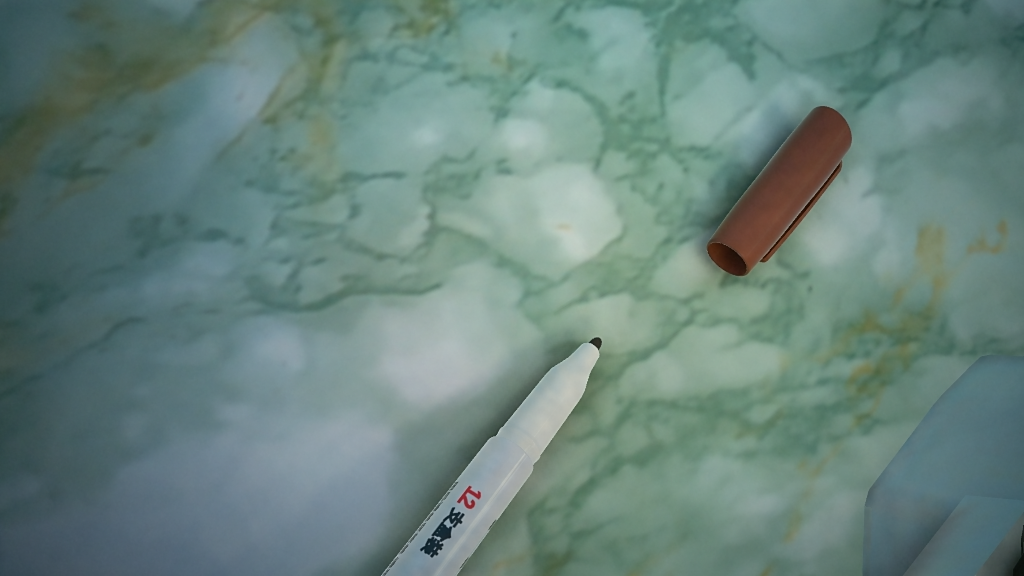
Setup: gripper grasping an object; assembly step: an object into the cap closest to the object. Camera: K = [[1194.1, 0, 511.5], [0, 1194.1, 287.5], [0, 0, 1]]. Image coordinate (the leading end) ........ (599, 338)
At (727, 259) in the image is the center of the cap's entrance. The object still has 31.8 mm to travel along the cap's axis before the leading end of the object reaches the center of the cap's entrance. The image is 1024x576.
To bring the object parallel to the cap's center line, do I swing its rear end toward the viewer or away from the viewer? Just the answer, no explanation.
Away
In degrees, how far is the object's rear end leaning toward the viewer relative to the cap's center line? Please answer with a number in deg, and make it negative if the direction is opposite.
13
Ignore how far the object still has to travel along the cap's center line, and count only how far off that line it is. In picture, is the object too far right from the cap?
No
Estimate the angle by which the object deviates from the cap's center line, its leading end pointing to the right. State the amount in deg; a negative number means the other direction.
-2
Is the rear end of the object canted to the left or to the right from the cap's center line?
Right
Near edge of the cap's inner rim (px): (734, 250)
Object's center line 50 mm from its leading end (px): (457, 525)
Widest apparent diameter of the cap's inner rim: 45 px
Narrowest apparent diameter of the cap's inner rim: 21 px
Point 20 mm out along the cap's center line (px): (672, 327)
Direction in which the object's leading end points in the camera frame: [0.54, -0.64, 0.55]
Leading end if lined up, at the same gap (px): (638, 370)
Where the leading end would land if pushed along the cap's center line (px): (689, 229)
